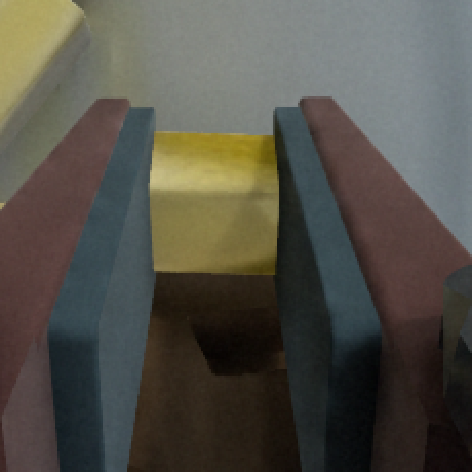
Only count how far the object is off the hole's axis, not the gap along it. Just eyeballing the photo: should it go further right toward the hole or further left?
It should go further right.
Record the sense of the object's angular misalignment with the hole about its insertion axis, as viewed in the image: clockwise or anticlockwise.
clockwise
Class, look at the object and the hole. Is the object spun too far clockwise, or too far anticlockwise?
clockwise
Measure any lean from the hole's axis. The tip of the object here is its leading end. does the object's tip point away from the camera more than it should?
yes
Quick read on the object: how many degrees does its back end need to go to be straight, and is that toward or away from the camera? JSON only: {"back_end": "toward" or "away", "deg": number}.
{"back_end": "away", "deg": 12}
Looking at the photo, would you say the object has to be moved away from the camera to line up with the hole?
No
